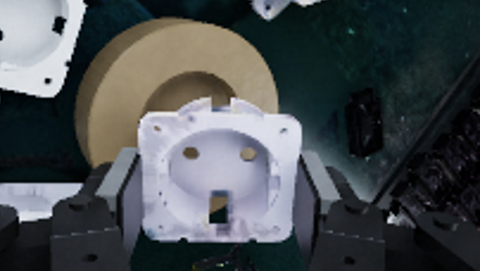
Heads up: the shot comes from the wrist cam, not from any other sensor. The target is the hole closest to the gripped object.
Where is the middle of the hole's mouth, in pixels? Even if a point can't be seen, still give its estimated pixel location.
(192, 126)

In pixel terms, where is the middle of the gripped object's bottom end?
(219, 151)

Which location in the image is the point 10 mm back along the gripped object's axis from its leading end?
(219, 167)

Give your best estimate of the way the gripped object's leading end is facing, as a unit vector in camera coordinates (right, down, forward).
[-0.03, -0.41, 0.91]

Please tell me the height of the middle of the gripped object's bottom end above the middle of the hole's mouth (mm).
23.7

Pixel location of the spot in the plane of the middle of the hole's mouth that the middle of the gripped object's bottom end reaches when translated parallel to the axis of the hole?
(191, 132)

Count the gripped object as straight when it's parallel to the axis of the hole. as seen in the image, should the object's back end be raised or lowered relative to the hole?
it should be raised.

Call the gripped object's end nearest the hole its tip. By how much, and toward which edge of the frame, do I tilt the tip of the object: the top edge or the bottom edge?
10° toward the bottom edge

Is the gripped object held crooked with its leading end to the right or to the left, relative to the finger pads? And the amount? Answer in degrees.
0 deg

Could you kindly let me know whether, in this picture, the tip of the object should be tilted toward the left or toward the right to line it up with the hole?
The tip should be tilted toward the left.

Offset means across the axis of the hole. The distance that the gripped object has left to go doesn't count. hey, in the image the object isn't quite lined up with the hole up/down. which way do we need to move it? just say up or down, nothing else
up
